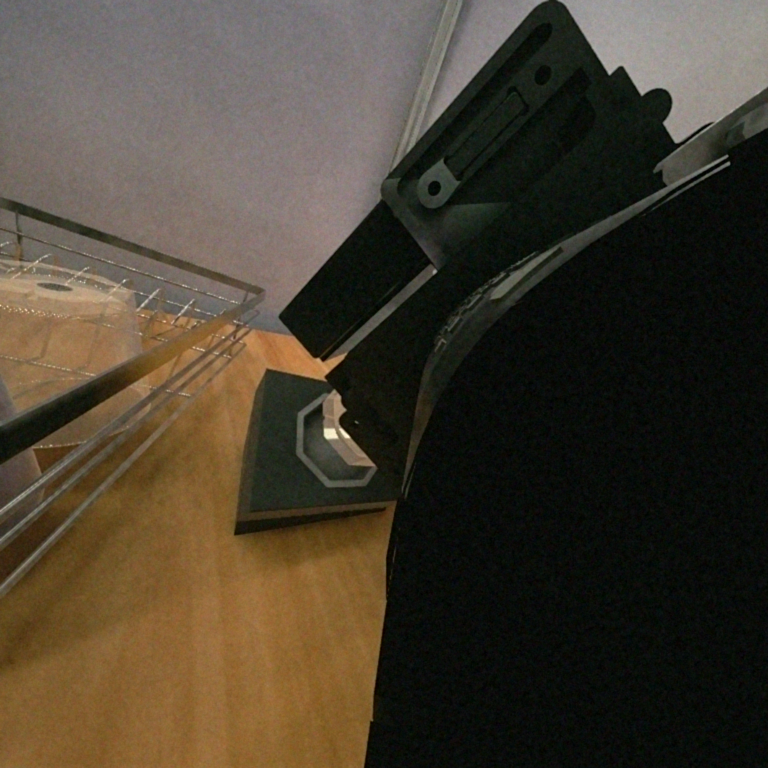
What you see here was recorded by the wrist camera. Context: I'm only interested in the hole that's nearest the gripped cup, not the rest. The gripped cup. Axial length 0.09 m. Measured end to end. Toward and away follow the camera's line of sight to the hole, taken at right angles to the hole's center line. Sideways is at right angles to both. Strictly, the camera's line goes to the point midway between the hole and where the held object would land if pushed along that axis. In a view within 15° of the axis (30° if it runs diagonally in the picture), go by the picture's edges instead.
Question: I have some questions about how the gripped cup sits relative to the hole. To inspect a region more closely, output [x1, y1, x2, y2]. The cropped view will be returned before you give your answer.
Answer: [260, 380, 430, 550]
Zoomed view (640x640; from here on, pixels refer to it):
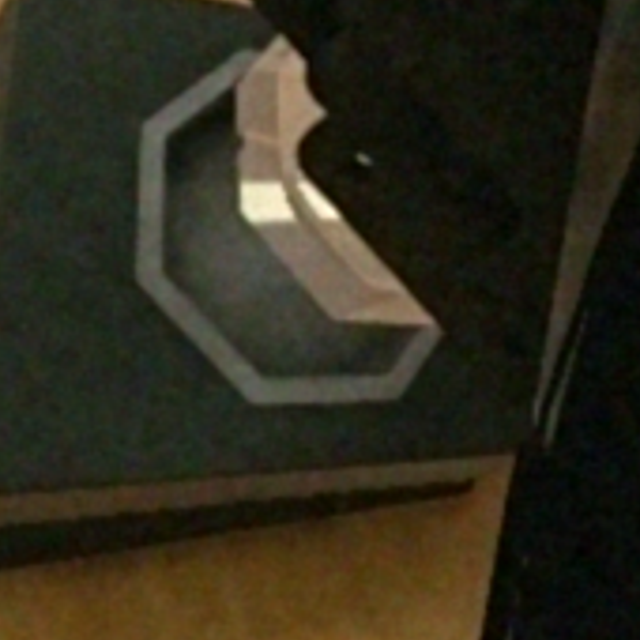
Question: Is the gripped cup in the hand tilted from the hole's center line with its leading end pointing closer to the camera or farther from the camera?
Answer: closer
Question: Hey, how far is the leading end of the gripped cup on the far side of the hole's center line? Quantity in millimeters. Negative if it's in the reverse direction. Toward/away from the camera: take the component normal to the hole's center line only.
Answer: +5.1
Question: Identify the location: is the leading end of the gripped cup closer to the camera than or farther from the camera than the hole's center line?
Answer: farther
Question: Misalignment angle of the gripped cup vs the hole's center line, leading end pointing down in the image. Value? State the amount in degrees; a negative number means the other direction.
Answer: -3
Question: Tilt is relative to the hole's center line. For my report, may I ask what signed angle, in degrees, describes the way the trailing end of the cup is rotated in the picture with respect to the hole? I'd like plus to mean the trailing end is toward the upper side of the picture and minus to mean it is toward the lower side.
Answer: -3°
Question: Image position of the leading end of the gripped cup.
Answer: (371, 171)
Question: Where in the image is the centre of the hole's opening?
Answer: (316, 214)
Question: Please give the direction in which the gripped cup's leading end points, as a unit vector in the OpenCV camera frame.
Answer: [-0.65, 0.48, 0.59]
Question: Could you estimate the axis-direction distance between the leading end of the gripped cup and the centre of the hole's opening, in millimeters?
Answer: 17.6
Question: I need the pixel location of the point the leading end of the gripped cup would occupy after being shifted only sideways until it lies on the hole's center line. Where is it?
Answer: (356, 183)
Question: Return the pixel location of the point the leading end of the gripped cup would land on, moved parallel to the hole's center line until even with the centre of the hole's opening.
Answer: (331, 201)
